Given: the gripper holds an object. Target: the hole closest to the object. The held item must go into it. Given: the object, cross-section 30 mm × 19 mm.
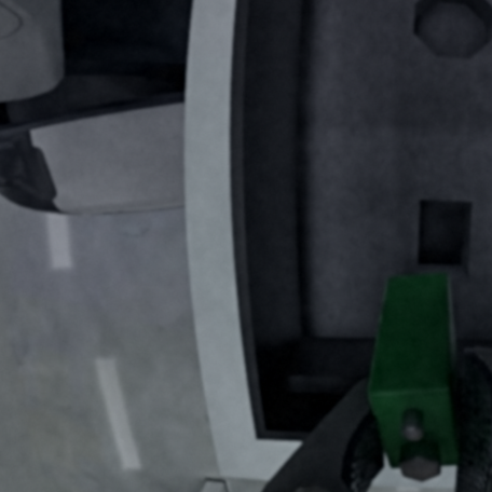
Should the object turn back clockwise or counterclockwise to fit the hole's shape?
clockwise
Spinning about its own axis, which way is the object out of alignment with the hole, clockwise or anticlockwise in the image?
It's out anticlockwise.
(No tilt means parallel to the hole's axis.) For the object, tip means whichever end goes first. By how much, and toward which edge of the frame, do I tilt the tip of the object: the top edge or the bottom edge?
17° toward the bottom edge
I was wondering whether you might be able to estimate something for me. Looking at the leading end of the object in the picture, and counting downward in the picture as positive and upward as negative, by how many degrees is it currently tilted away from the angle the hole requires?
-17°
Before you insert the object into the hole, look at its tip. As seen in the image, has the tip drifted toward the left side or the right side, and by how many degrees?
The right side, 4 degrees
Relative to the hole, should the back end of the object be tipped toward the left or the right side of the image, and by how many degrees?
Toward the right side, 4 degrees
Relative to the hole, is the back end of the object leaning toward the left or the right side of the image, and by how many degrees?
Toward the left side, 4 degrees
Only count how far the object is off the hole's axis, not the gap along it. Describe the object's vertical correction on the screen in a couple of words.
Move it up
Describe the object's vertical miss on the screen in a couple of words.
Too far down
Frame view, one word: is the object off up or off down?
down
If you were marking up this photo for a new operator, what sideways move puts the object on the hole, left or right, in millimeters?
Right, 10 mm
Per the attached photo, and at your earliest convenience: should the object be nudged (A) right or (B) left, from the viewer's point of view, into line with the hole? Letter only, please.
A
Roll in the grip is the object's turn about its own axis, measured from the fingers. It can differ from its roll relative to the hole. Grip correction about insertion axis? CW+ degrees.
+7°
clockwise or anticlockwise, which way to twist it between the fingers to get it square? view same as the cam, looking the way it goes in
clockwise
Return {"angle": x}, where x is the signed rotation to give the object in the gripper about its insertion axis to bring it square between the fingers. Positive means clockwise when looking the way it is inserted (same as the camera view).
{"angle": 7}
